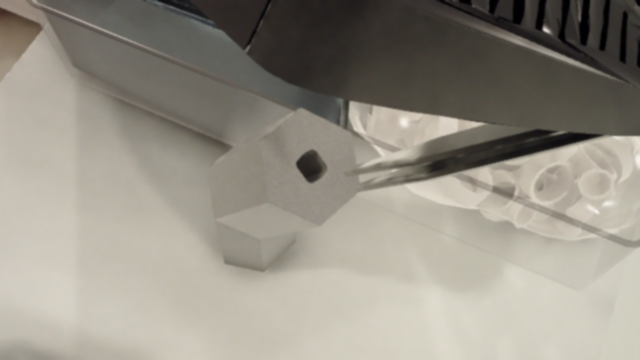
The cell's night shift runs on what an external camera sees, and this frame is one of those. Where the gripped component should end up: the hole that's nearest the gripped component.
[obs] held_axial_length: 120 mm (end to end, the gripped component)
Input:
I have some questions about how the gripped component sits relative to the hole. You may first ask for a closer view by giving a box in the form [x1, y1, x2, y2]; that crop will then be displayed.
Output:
[210, 120, 420, 330]
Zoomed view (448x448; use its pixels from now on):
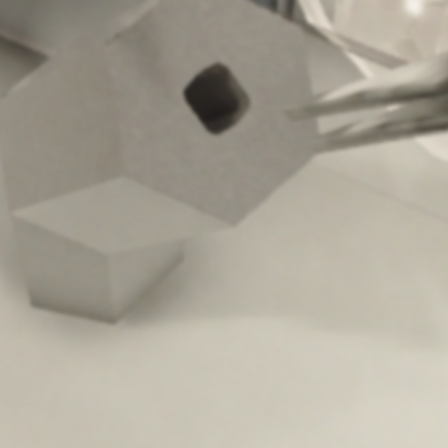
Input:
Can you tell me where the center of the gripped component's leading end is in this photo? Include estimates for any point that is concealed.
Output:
(301, 129)
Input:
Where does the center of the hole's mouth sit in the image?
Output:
(217, 98)
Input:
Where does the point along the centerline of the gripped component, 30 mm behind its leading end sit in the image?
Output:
(447, 91)
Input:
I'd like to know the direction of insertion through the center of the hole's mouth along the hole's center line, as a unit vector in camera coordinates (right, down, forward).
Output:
[-0.44, 0.15, 0.89]
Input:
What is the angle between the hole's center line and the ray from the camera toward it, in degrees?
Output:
27°
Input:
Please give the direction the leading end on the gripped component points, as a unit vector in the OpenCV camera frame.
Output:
[-0.44, 0.13, 0.89]
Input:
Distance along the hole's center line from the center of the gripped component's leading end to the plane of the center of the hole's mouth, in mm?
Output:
32.0 mm
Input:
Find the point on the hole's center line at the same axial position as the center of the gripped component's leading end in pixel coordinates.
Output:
(335, 54)
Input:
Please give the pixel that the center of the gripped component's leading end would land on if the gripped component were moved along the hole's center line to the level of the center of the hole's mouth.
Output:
(186, 164)
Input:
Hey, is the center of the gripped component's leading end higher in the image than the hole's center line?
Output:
No
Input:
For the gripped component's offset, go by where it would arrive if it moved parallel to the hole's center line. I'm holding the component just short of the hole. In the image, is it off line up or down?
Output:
down
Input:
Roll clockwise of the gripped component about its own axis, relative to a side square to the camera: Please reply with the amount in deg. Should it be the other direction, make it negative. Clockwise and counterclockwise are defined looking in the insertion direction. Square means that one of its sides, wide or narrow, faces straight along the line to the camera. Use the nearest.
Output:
-25
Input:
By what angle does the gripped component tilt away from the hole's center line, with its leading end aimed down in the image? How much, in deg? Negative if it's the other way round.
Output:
-1
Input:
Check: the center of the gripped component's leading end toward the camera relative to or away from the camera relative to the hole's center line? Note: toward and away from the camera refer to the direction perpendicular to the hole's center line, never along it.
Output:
Toward
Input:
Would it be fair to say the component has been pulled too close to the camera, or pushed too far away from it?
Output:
pulled
